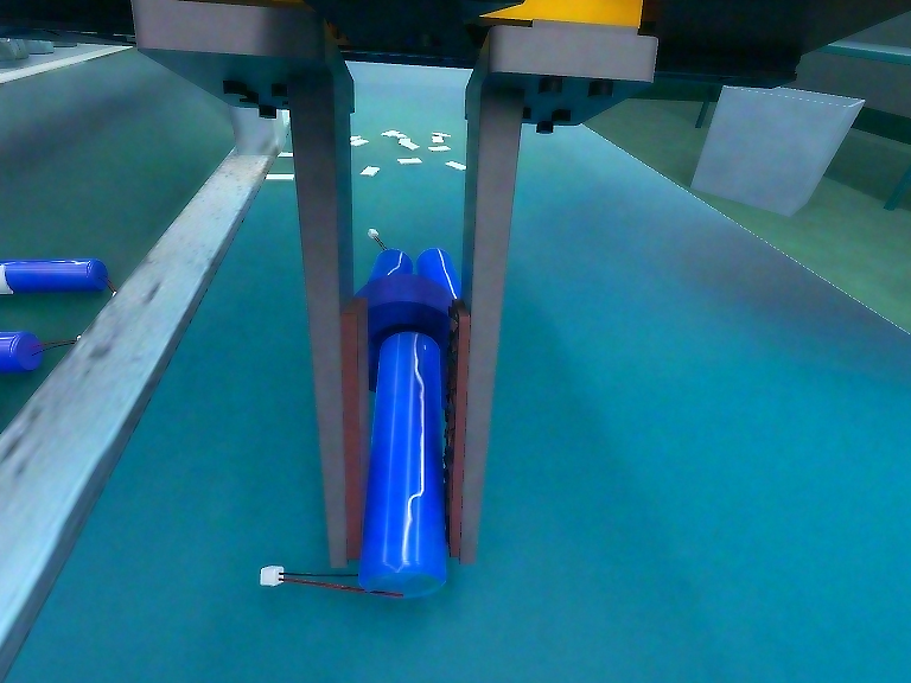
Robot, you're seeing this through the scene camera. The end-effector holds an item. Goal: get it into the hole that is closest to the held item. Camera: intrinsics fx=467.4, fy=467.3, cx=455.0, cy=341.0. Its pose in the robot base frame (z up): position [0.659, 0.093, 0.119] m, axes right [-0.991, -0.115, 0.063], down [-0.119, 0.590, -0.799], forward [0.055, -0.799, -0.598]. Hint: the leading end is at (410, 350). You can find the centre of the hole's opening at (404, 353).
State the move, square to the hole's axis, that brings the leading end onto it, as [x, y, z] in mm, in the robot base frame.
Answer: [1.9, 0.4, -3.3]

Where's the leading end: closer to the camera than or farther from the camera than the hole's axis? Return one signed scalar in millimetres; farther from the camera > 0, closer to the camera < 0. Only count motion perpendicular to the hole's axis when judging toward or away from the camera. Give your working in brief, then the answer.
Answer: Leading end at (410, 350), hole at (404, 353)
Gap along the axis ≈ 2.6 mm
Pushed straight in, it lands at (410, 345)
Its miss has a component of 8.3 px closer to the camera
Scale that way ≈ 2.52 px/mm
Offset = 8.3 / 2.52 = 3.3 mm
Answer: -3.3

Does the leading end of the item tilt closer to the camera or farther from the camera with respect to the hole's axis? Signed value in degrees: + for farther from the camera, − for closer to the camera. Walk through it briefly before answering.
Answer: Leading end at (410, 350)
50 mm back along its center line: (404, 507)
If it were straight, that would be at (408, 489)
The difference has a component of 19.3 px farther from the camera
At about 2.64 px/mm, that's 19.3 / 2.64 = 7.3 mm
Its rear end leans asin(7.3 / 50) = 8° that way, so its leading end points closer to the camera
Answer: -8

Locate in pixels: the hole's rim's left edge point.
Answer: (366, 353)

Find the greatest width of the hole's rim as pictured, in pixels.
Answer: 73 px

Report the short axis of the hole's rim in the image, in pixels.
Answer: 57 px

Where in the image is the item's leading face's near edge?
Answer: (410, 329)

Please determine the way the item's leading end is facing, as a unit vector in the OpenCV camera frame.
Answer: [-0.04, -0.71, 0.70]

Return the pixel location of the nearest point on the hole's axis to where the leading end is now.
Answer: (403, 358)
